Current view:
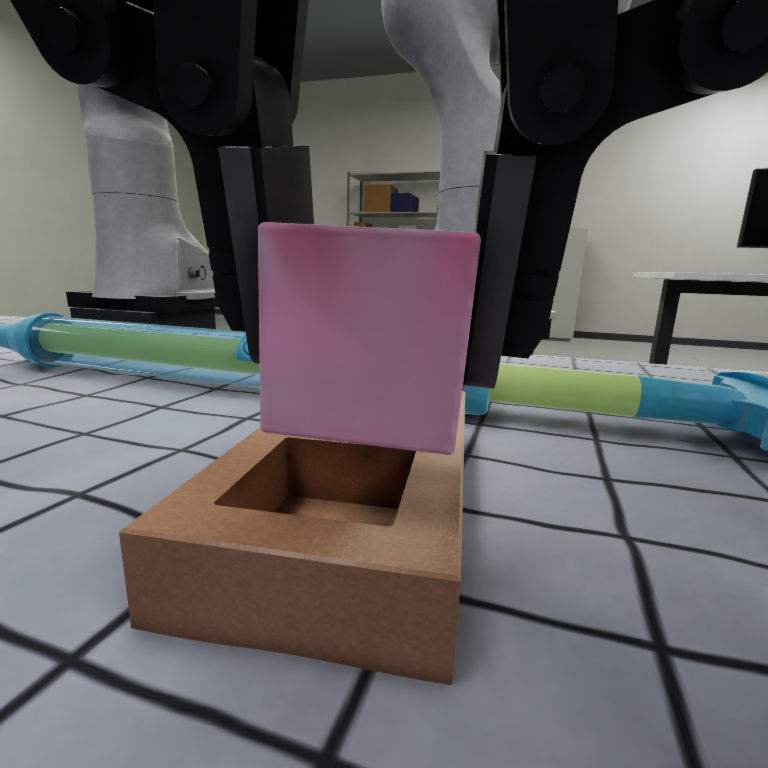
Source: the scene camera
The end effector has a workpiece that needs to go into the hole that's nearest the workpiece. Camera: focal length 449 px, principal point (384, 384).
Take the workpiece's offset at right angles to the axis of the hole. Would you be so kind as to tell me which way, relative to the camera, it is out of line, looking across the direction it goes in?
Toward the camera

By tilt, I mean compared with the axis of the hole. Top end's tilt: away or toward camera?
toward

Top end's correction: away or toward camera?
away

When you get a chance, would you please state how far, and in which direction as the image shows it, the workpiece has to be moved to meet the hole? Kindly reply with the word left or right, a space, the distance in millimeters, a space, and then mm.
left 9.3 mm
